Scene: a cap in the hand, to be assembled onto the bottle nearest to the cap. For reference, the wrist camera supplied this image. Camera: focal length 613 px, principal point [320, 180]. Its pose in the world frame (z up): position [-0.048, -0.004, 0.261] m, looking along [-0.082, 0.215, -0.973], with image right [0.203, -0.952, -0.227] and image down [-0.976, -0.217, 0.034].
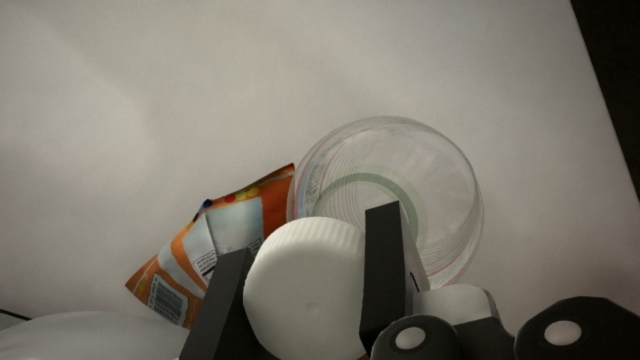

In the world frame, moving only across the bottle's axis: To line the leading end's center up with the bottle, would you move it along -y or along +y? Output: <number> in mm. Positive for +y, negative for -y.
-1.0
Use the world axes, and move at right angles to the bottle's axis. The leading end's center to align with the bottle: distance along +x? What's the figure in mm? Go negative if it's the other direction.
7.1
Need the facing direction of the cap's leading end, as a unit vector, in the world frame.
[0.23, 0.14, -0.96]
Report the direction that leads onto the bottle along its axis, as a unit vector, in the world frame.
[0.00, 0.00, -1.00]
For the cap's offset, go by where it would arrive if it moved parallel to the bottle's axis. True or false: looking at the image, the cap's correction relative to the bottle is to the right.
True
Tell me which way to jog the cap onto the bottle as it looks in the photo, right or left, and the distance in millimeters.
Right, 2.5 millimeters
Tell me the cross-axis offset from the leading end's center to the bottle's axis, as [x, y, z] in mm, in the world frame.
[7.1, -1.0, 0.0]
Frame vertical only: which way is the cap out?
Toward the bottom
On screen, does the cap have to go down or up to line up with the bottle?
Up
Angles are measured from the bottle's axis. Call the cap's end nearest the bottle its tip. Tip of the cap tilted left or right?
Left
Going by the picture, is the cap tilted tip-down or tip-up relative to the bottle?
tip-up
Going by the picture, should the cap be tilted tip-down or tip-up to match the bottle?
tip-down
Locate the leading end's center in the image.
[320, 281]
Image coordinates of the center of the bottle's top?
[363, 227]
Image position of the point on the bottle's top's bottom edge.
[362, 281]
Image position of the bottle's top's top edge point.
[363, 172]
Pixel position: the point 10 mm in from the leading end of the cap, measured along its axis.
[313, 305]
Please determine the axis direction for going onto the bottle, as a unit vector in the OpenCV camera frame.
[0.23, -0.03, 0.97]
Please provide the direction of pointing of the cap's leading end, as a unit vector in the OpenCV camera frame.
[0.13, -0.29, 0.95]
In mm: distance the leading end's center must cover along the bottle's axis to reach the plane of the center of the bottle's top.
Hard to tell when looking along the axis: roughly 26 to 43 mm. A look from the side would help.
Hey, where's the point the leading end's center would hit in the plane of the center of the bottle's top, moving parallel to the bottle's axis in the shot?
[353, 252]
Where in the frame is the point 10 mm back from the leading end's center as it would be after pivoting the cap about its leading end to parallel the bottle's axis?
[308, 291]
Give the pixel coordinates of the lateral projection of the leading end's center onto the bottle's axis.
[332, 248]
